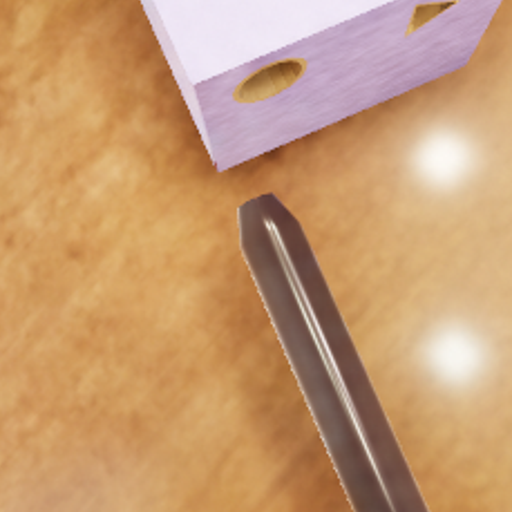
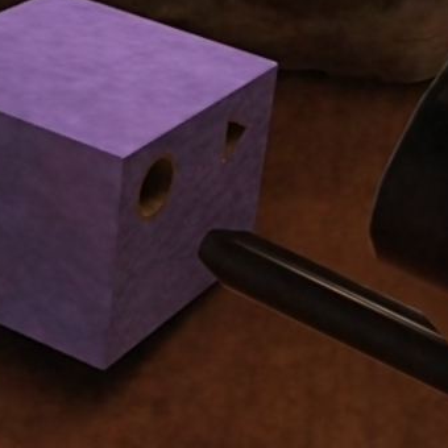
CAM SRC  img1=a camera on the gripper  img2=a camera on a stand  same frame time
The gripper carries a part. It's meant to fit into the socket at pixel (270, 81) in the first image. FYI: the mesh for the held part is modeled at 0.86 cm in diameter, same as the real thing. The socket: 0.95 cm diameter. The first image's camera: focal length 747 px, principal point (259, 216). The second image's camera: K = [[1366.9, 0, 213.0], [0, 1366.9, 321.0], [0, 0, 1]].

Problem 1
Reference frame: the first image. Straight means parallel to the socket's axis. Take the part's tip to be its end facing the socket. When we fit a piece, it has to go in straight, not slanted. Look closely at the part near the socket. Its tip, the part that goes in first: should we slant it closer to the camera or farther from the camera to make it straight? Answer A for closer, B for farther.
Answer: B
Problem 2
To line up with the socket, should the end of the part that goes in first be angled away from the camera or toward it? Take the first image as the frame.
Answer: away
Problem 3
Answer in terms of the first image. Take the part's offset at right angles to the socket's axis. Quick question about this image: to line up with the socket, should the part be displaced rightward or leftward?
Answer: It should be displaced rightward.
